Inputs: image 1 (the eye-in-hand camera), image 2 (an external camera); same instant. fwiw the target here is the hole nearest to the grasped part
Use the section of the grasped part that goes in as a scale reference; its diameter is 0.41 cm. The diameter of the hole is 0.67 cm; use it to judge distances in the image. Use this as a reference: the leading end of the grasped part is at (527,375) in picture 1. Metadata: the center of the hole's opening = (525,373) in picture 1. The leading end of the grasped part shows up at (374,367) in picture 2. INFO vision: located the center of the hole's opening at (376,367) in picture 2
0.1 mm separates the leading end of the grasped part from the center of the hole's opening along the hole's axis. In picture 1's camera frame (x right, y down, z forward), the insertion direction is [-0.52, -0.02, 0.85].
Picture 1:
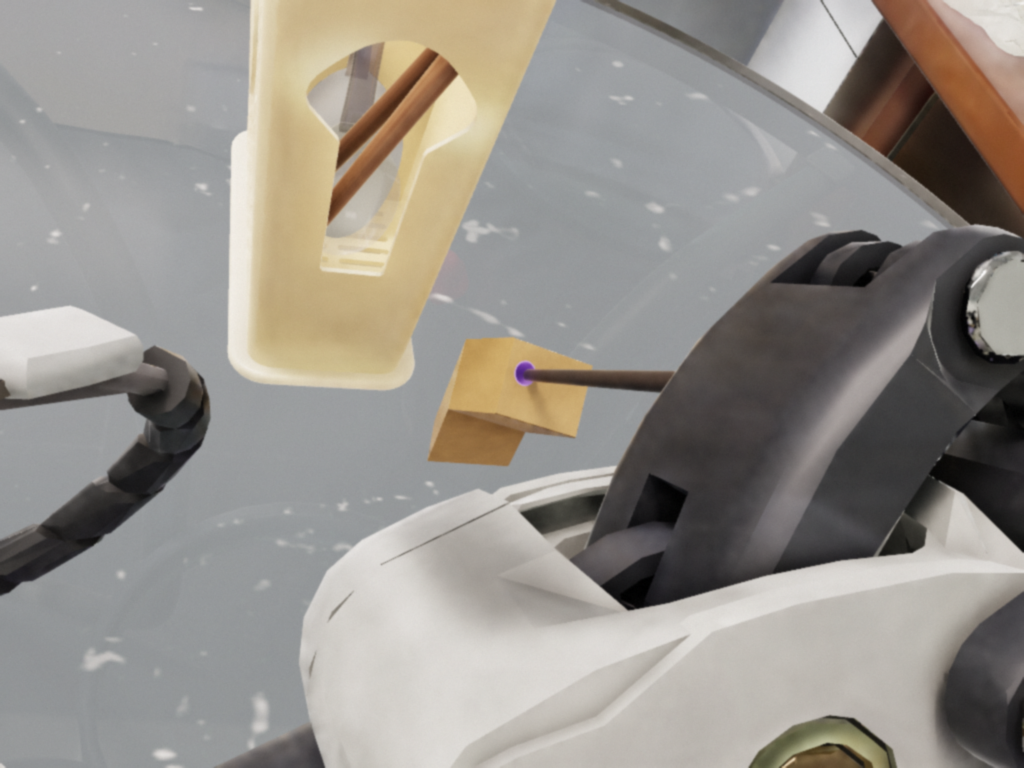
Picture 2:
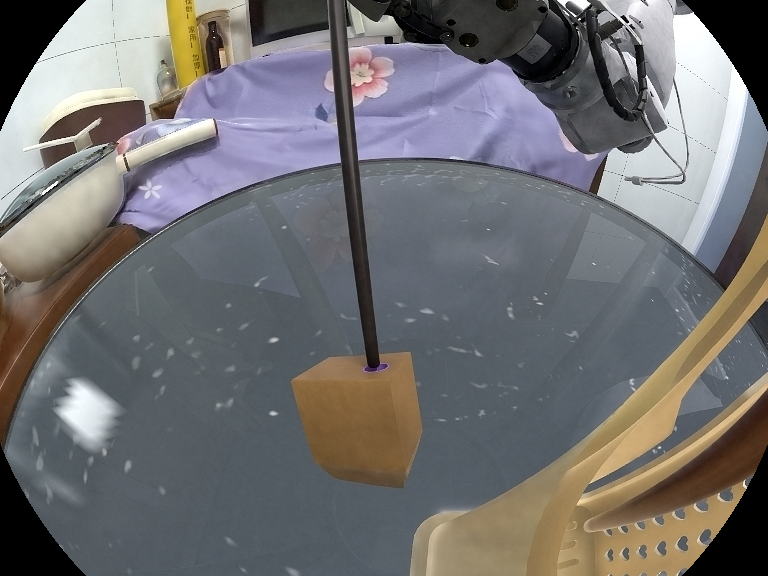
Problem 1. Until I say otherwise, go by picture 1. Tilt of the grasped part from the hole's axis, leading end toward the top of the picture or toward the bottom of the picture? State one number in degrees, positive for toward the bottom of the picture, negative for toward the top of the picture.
-1

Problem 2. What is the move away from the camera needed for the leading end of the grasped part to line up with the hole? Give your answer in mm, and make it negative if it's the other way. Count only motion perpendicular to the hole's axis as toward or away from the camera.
-0.6

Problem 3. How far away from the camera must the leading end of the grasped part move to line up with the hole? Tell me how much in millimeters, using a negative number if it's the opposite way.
-0.6

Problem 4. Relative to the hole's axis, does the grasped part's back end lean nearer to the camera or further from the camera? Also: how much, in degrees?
nearer, 3 deg

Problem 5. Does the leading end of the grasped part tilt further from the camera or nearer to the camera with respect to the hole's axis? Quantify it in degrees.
further, 3 deg
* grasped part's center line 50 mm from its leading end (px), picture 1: (625,379)
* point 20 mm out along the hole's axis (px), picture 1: (563,374)
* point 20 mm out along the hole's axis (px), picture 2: (363,297)
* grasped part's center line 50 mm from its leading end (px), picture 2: (352,191)
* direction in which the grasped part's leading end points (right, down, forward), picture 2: [0.12, 0.99, 0.02]
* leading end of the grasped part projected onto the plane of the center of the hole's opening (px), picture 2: (374,367)
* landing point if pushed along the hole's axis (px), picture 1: (526,375)

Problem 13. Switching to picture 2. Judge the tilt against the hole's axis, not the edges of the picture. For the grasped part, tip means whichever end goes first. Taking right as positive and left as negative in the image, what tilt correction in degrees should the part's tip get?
3°
